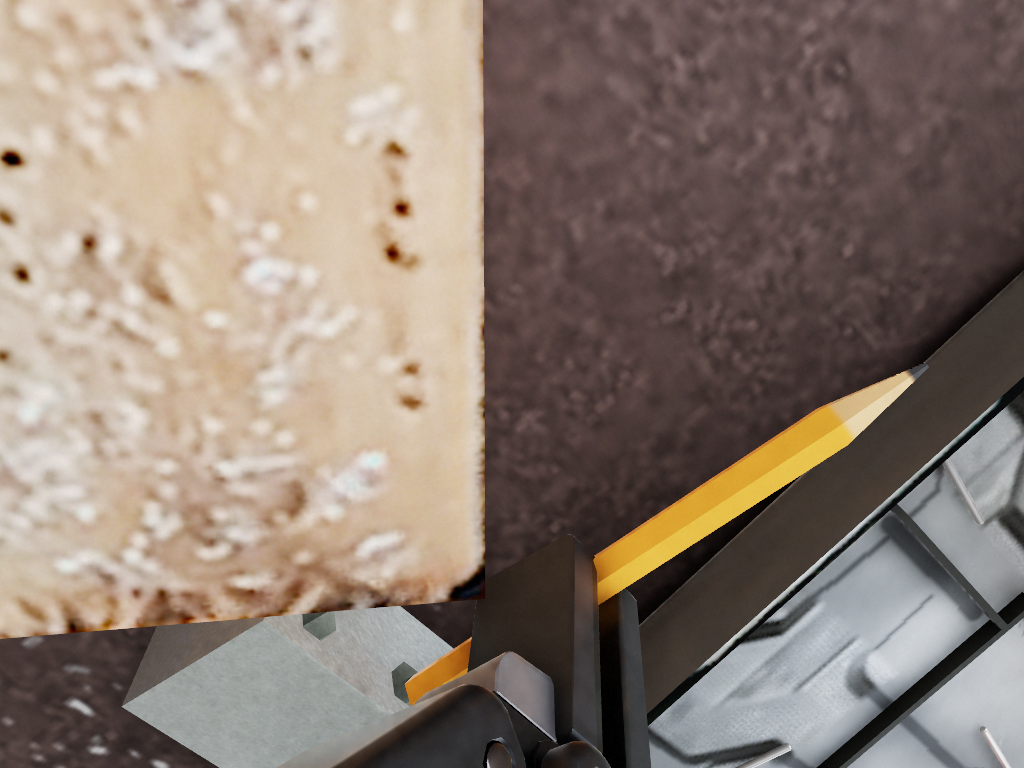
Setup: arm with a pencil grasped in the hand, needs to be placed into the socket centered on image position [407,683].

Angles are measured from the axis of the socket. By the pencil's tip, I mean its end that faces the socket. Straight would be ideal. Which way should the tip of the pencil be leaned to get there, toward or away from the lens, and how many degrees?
Away from the lens, 12°
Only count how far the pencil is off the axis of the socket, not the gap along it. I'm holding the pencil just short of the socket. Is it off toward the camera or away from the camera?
It's off toward the camera.
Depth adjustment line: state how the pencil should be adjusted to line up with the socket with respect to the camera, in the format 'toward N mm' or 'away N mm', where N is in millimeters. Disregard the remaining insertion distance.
away 11 mm
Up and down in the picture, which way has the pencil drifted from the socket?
Down
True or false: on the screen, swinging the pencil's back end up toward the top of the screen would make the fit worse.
True
